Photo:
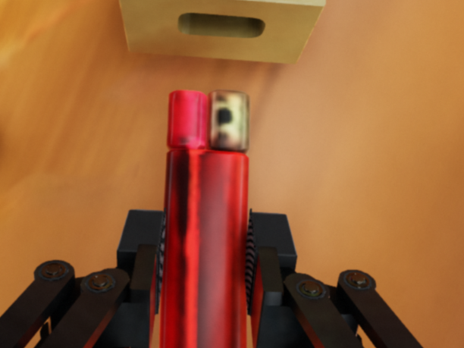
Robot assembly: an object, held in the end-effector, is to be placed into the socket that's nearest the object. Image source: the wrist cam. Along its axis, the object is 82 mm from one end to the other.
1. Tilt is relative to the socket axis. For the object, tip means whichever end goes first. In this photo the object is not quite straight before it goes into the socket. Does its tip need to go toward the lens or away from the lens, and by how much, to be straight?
Away from the lens, 5°

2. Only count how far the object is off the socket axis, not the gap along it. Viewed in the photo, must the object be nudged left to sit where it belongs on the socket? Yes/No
No

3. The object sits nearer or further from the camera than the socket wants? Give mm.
Further, 2 mm.

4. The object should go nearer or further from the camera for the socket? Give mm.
Nearer, 2 mm.

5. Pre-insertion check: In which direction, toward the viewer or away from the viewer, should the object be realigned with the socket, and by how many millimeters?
Toward the viewer, 2 mm
